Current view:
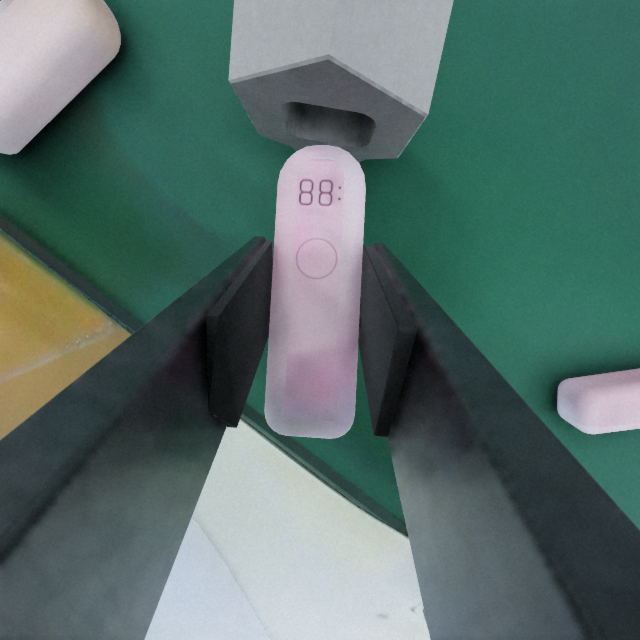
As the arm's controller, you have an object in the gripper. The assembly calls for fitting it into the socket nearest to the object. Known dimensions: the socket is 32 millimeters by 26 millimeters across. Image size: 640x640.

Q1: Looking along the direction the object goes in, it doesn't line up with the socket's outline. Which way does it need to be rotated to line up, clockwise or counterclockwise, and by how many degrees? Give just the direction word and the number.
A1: clockwise 2
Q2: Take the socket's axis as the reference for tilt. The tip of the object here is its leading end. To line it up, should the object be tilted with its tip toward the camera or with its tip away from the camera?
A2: Tilt it 15° with its tip toward the camera.
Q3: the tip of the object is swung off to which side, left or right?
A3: left
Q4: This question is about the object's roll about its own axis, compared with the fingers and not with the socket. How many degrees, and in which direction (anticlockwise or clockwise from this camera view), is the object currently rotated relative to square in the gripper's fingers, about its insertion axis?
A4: 2°, anticlockwise
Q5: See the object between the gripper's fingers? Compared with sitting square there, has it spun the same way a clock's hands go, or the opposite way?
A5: It has spun the opposite way to a clock's hands, by 2°.
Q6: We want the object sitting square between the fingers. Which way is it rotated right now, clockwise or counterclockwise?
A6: Right now it's rotated counterclockwise, by 2°.
